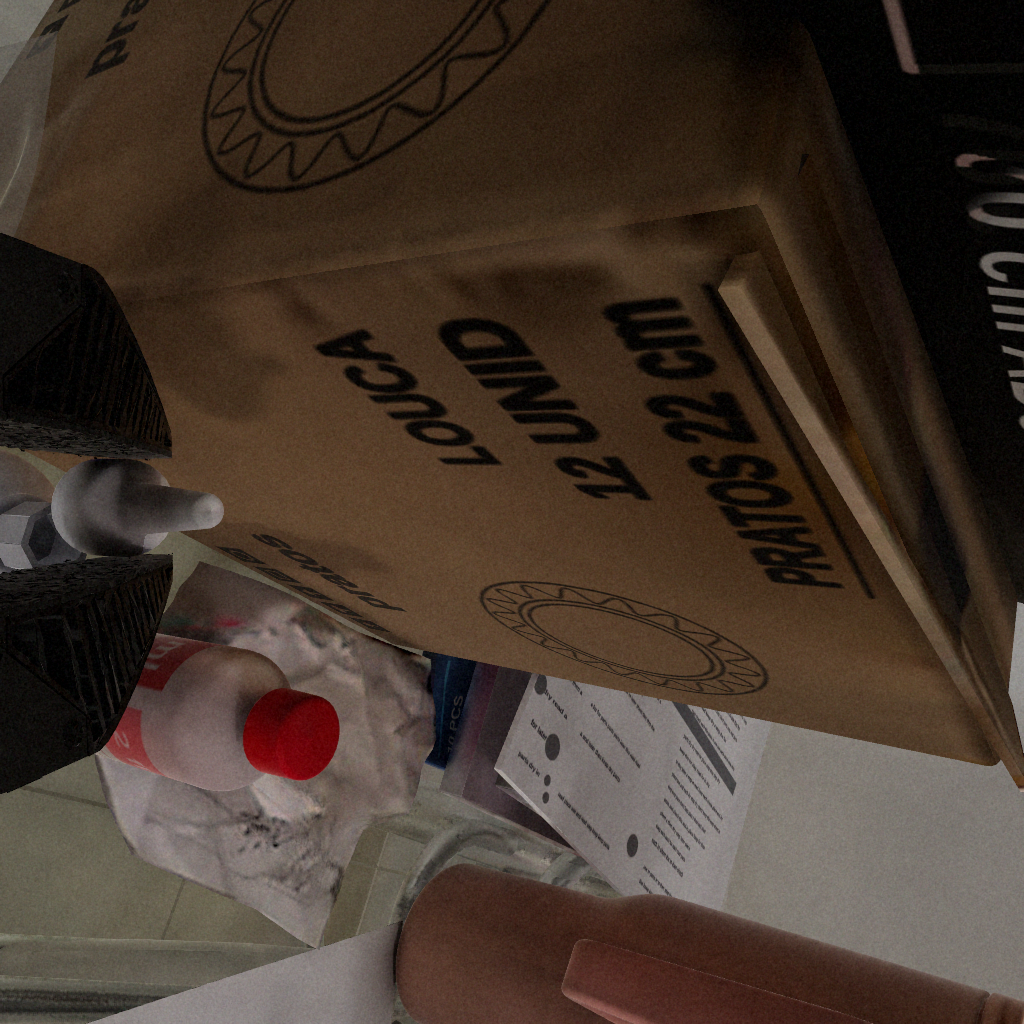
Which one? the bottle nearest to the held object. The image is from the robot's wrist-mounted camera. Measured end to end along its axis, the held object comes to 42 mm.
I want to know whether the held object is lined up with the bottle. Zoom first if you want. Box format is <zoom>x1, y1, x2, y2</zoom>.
<zoom>0, 330, 340, 670</zoom>
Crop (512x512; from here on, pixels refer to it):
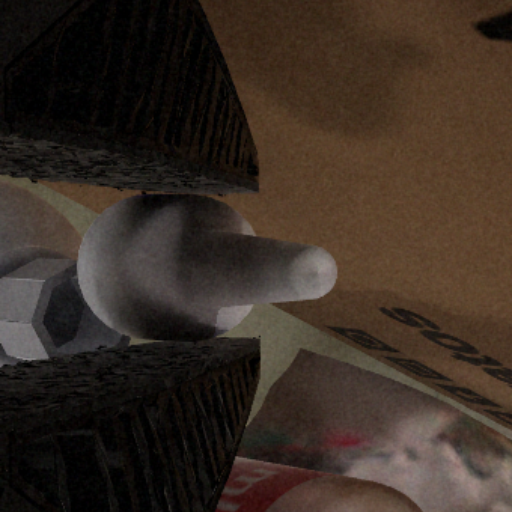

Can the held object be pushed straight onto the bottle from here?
No. Swing the held object's rear end 6° away from the viewer, pivoting on its leading end. Shift the held object 7.2 mm toward the bottom of the picture and 4.7 mm toward the viewer. Then push it straight on.

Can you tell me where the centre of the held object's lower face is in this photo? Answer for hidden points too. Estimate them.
[148, 266]

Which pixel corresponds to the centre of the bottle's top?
[86, 316]

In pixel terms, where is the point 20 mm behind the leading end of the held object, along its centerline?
[221, 269]

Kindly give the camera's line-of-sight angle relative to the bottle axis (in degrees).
29

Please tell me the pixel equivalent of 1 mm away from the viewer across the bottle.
7.3

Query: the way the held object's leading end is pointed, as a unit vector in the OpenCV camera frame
[-0.75, -0.02, 0.66]

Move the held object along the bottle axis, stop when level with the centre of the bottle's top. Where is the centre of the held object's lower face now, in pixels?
[124, 265]

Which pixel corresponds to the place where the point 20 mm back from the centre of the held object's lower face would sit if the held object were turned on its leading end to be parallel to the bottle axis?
[238, 271]
